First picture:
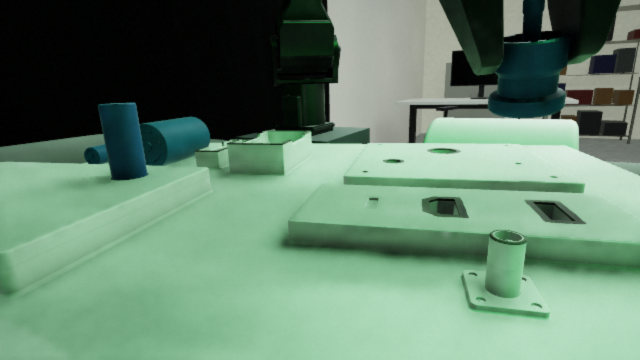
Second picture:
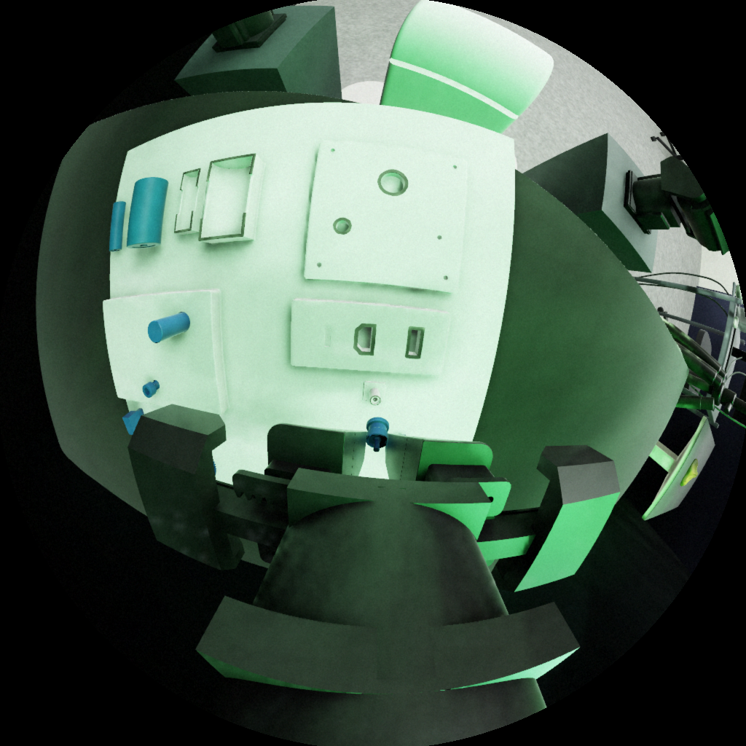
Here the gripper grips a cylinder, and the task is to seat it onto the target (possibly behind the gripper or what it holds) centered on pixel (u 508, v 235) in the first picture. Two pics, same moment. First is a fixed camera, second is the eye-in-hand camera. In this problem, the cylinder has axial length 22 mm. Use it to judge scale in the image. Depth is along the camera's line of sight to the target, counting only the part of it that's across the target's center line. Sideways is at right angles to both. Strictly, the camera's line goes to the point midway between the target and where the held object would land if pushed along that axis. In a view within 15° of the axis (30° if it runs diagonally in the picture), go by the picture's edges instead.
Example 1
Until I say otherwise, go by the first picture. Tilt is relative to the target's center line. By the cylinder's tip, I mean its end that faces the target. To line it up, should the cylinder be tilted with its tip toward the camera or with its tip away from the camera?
Tilt it 14° with its tip toward the camera.
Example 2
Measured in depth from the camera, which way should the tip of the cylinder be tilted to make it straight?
Toward the camera
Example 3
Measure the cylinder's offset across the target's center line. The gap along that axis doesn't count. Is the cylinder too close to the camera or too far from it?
Too close
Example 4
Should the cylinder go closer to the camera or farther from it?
Farther
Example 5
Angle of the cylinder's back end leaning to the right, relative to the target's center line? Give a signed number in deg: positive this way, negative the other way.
-1
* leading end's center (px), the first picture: (524, 108)
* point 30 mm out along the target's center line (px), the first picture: (521, 114)
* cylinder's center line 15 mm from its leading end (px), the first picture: (531, 36)
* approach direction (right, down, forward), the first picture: [0.03, 0.97, 0.26]
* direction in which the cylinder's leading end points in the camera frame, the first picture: [0.16, 0.88, 0.45]
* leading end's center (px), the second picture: (377, 424)
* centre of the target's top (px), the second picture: (375, 400)
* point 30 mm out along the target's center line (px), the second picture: (378, 420)
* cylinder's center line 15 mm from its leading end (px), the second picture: (376, 441)
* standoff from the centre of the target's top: 31.5 mm
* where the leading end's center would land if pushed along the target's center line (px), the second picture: (374, 403)
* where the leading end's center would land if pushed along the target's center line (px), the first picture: (509, 238)
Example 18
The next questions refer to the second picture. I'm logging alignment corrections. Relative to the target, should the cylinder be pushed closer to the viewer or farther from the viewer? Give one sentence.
It should be pushed closer to the viewer.
